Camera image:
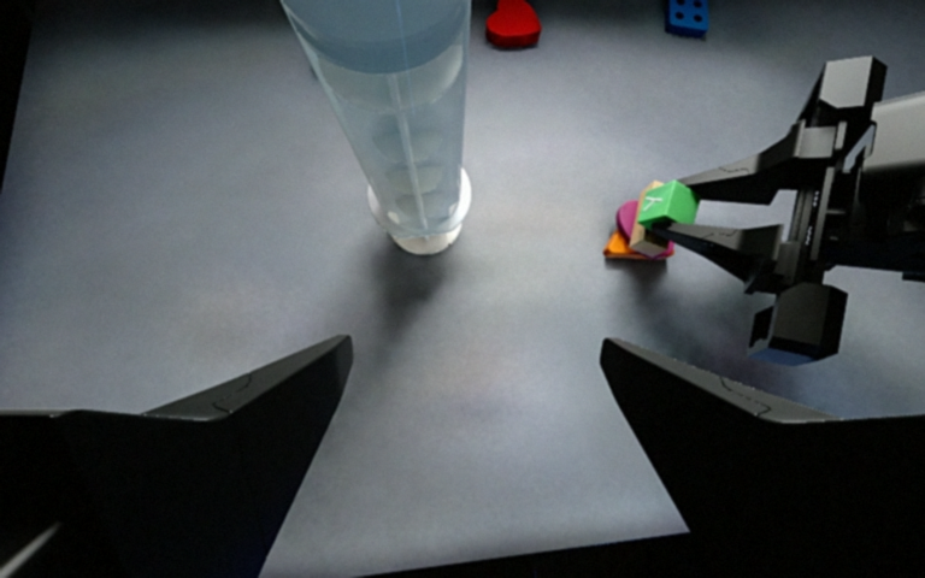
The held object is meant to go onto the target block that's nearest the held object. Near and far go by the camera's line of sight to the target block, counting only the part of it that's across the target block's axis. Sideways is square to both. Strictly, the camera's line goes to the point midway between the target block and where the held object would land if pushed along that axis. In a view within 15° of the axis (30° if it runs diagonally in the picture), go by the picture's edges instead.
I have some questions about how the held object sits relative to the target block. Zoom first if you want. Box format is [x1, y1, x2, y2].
[580, 160, 710, 290]
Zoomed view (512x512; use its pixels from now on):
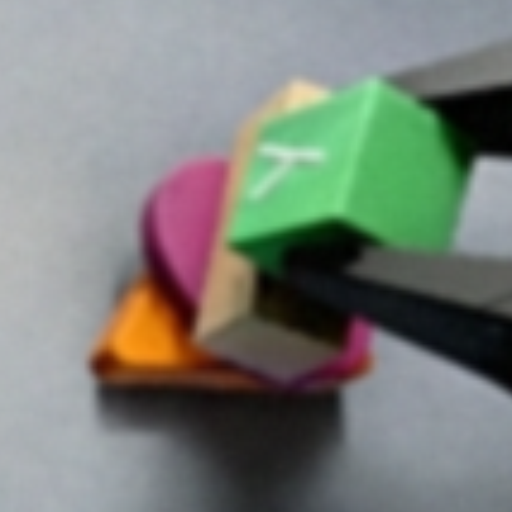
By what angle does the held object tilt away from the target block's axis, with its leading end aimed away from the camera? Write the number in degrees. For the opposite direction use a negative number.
-7
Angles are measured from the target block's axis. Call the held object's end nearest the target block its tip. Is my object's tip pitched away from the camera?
No.
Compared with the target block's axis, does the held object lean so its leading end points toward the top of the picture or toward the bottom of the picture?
Up
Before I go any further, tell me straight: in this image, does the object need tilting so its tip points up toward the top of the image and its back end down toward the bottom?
No
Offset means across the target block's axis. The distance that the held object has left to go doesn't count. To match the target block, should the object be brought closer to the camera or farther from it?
Farther
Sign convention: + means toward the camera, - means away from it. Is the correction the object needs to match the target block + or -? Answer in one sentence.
The correction is -.
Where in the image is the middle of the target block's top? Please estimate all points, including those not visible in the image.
[322, 212]
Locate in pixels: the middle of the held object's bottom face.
[291, 213]
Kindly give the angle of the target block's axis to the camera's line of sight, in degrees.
41
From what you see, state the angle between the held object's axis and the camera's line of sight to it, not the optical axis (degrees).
49
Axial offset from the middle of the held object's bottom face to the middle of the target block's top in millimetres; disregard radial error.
9.0 mm
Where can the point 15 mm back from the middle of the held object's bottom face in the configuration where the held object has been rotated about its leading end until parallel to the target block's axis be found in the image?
[339, 180]
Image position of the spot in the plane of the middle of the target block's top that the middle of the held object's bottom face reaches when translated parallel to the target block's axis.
[265, 231]
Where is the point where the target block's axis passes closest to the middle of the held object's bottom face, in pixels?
[350, 194]
